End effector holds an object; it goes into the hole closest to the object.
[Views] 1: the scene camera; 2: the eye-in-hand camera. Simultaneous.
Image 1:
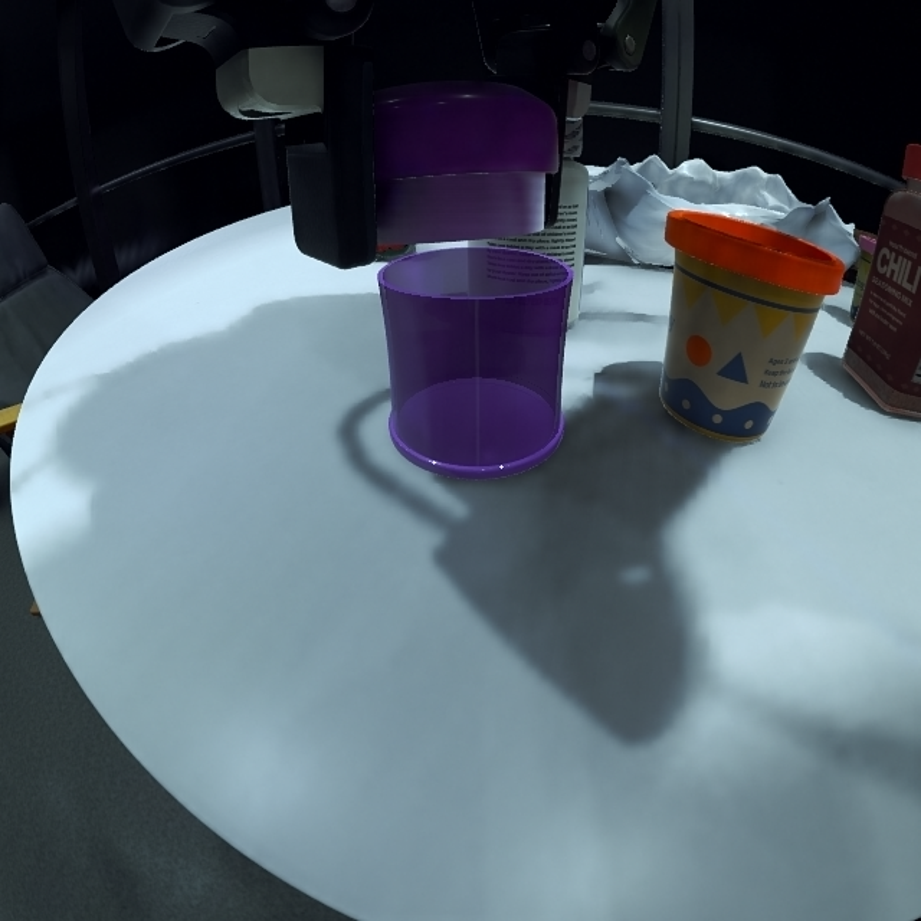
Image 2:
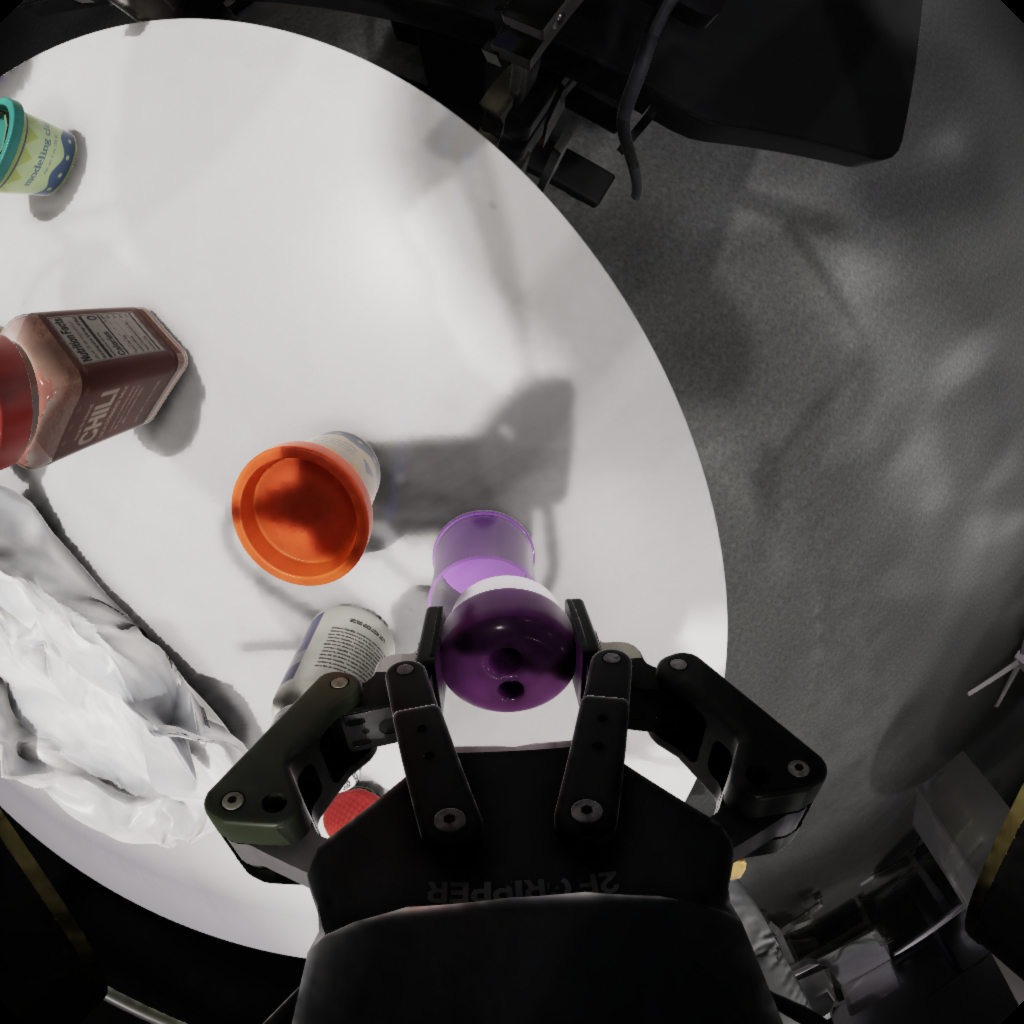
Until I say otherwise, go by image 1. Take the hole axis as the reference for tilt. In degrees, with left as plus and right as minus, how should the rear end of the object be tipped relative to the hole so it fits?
-2°

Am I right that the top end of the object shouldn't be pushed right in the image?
No

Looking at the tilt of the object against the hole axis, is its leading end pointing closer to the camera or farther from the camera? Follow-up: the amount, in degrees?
closer, 4°

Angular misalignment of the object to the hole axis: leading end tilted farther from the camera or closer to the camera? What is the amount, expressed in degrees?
closer, 4°

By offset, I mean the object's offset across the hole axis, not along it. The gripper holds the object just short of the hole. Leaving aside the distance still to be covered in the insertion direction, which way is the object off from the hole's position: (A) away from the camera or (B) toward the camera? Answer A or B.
B

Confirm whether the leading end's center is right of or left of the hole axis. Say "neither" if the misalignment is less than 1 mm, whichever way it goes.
left

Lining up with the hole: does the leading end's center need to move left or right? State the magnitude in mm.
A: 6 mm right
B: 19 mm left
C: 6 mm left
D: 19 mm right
A
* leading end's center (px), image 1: (446, 228)
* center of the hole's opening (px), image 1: (475, 267)
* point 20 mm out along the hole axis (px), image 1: (474, 180)
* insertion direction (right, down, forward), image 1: [0.02, 0.77, 0.63]
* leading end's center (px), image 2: (506, 621)
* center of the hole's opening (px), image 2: (484, 606)
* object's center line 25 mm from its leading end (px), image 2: (508, 668)
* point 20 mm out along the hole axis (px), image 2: (485, 637)
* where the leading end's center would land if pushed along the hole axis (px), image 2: (504, 606)
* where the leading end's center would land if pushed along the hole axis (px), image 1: (447, 274)

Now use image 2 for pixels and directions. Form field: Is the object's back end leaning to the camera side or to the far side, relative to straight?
The back end leans 4° to the far side.
